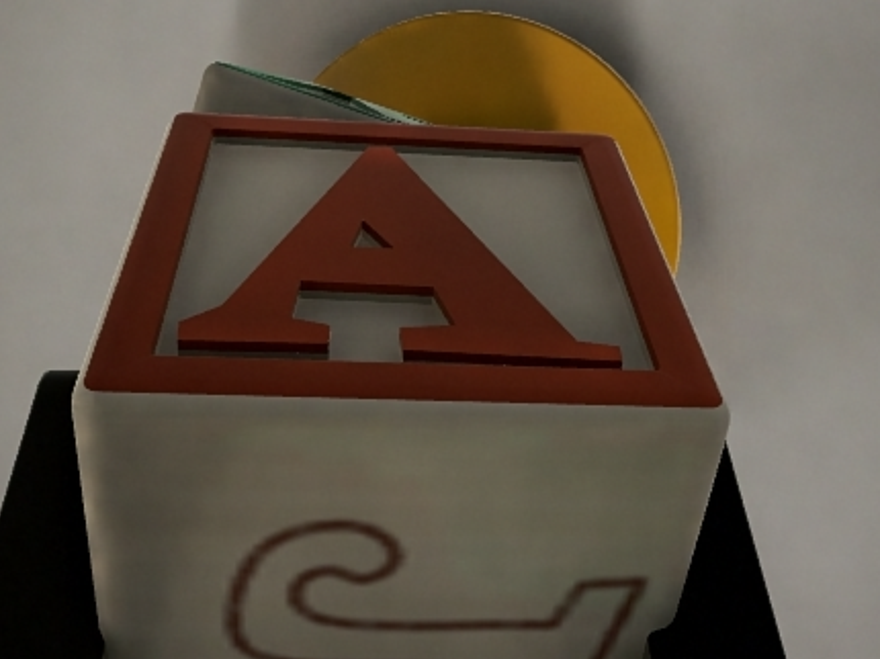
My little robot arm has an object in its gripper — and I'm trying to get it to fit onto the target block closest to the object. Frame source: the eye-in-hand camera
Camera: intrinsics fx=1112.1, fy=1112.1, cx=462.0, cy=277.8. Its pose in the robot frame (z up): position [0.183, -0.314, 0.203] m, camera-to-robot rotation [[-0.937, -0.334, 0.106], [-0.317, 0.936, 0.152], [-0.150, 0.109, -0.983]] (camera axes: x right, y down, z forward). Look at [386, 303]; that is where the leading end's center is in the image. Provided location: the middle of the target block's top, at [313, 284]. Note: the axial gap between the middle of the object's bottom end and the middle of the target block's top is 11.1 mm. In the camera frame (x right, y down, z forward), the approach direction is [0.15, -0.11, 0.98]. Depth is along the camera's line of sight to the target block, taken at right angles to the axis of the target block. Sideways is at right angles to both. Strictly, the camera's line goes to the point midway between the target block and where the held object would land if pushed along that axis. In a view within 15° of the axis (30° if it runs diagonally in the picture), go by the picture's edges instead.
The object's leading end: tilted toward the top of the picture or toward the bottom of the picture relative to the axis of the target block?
Up
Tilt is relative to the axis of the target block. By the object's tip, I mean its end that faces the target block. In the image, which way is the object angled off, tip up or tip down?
Tip up
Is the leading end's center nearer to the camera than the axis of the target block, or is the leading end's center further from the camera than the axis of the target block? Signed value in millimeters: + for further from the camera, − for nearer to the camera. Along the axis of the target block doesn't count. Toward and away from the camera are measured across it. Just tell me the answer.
-7.9
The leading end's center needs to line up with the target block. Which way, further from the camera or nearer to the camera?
Further
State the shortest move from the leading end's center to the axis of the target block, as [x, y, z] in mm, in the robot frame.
[8.4, 2.8, 0.0]
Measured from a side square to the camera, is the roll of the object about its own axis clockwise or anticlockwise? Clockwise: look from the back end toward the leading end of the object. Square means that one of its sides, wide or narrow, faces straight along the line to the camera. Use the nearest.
Clockwise
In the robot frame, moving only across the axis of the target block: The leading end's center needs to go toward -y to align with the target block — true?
No
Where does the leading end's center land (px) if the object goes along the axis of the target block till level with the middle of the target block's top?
[415, 286]
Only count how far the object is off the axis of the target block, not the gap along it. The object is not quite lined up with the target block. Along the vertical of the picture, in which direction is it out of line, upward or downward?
Downward
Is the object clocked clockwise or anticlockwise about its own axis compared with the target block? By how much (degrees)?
Anticlockwise, 12 deg
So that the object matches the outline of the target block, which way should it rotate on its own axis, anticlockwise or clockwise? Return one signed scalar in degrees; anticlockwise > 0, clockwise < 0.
-12
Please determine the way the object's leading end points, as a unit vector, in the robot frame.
[0.34, -0.36, -0.87]
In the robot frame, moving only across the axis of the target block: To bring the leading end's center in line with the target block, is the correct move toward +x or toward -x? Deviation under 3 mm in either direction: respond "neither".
+x
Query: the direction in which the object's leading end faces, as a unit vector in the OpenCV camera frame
[-0.07, -0.54, 0.84]
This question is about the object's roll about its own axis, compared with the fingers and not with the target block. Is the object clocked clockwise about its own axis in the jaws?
Yes
